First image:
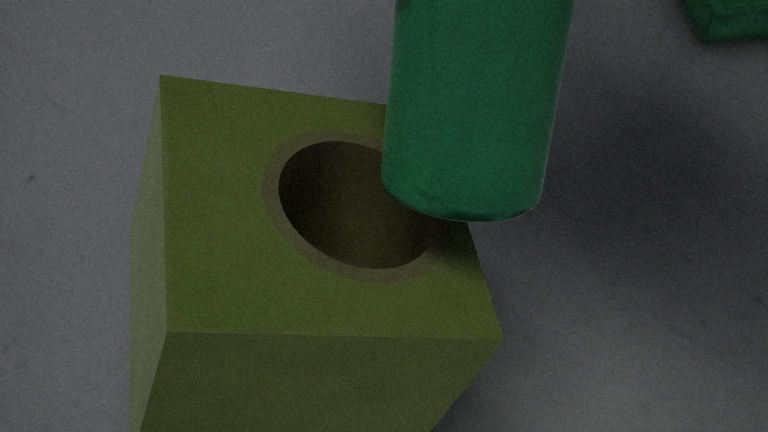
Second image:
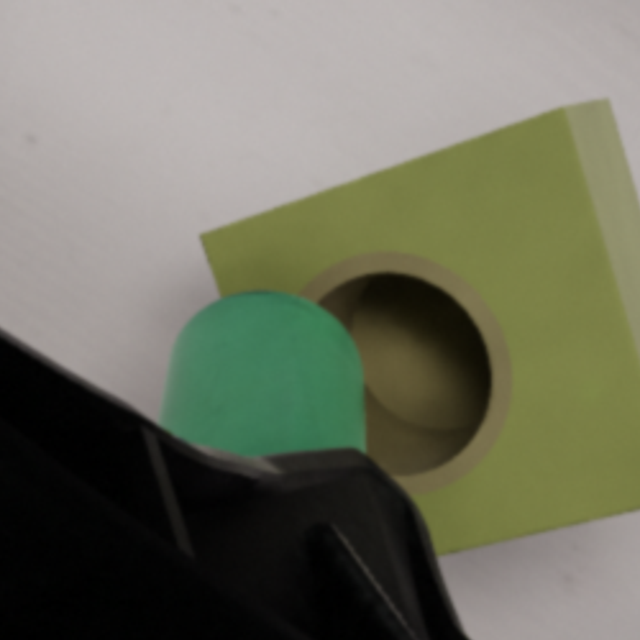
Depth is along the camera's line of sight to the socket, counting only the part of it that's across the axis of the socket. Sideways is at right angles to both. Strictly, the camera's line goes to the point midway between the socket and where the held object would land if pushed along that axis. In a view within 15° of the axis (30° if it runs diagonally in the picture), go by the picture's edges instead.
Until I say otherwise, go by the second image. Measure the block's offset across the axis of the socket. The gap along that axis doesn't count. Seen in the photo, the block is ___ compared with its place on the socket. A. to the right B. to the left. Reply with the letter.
B

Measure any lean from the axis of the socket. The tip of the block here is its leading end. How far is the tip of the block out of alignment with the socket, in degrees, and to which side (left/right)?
17 degrees, left

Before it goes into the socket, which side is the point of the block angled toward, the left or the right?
It's angled toward the left.

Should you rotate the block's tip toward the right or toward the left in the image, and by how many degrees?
Toward the right, 17°

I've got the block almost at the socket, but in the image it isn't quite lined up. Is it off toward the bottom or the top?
top

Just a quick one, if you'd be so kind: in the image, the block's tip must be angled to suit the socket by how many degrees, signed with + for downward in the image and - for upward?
+19°

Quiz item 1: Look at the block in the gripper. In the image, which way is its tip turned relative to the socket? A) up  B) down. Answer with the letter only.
A
